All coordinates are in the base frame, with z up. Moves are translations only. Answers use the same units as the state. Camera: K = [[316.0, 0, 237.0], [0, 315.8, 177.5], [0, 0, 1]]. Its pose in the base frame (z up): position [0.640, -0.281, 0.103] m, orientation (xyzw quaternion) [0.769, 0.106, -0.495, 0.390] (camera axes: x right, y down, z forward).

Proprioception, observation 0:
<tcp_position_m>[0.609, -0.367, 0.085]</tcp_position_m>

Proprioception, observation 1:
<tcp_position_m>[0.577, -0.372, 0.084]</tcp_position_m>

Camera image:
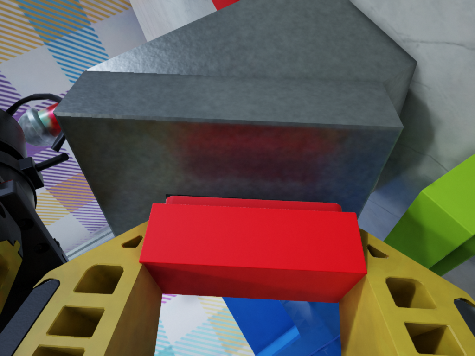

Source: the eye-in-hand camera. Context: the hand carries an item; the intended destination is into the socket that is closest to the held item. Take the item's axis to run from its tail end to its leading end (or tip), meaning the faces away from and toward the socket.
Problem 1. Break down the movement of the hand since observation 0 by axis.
[-0.032, -0.005, -0.001]
